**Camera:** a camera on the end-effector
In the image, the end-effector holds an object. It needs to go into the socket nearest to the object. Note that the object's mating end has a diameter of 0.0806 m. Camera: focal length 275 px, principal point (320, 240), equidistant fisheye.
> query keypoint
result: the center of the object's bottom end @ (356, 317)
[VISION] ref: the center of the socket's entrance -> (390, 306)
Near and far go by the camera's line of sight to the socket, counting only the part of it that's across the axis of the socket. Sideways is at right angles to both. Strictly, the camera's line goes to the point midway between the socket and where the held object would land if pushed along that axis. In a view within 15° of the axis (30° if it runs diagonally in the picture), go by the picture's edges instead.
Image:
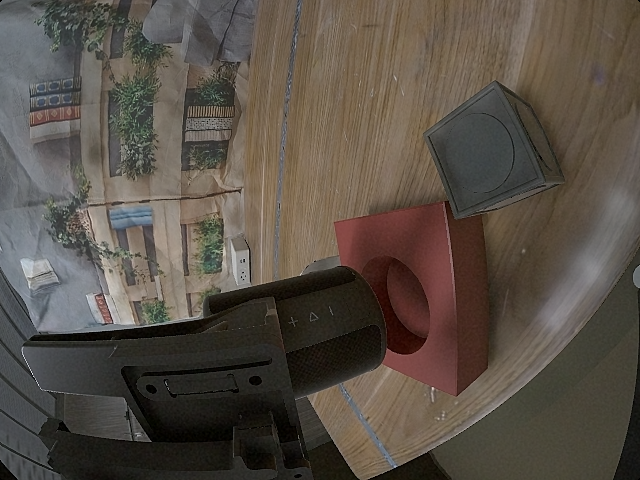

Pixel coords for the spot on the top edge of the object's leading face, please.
(339, 269)

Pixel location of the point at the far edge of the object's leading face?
(338, 325)

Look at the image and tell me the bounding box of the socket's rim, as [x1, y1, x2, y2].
[359, 255, 430, 354]

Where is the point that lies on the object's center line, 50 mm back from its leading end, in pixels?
(292, 338)

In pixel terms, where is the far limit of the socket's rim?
(364, 316)

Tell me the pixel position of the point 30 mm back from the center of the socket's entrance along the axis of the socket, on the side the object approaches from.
(360, 318)

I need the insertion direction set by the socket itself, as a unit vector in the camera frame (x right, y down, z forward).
[0.87, -0.17, 0.46]

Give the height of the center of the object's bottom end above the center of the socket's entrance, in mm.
33.6 mm

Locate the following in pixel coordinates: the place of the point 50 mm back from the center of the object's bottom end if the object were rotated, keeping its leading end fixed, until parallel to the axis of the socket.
(294, 339)

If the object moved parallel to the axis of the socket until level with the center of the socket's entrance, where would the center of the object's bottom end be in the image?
(390, 304)

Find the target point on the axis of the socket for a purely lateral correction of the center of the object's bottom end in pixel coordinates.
(356, 320)

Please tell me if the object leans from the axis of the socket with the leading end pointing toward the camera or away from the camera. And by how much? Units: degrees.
Toward, 4°

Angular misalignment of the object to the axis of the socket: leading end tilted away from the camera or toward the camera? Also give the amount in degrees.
Toward, 4°

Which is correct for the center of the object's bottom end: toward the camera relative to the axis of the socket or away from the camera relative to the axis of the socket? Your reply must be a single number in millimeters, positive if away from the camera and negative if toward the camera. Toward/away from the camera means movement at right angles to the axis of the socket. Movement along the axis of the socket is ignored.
-1.7

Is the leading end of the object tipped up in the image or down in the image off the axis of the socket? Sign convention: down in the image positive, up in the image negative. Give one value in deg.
2

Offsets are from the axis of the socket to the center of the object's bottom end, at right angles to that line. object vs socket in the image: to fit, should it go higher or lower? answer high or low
low

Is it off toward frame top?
Yes
